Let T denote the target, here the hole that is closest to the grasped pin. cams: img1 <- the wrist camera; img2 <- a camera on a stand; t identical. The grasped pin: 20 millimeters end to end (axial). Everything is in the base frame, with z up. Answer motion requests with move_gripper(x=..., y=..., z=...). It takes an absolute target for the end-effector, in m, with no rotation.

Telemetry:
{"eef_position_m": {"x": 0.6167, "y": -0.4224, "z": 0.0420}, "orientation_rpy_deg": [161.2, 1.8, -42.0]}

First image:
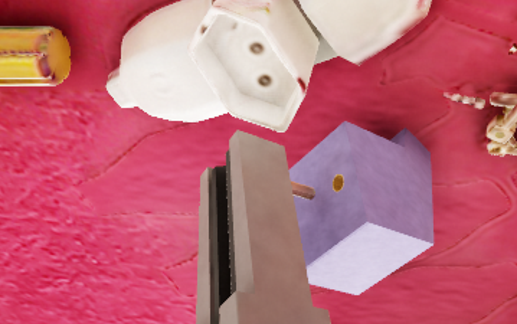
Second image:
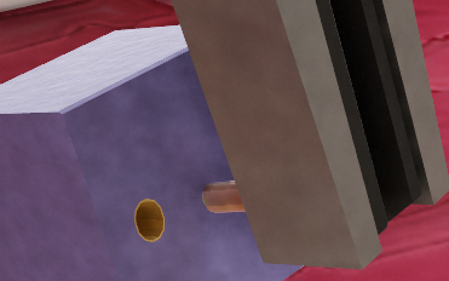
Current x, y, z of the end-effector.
{"x": 0.6167, "y": -0.4224, "z": 0.0420}

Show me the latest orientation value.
[161.2, 1.8, -42.0]
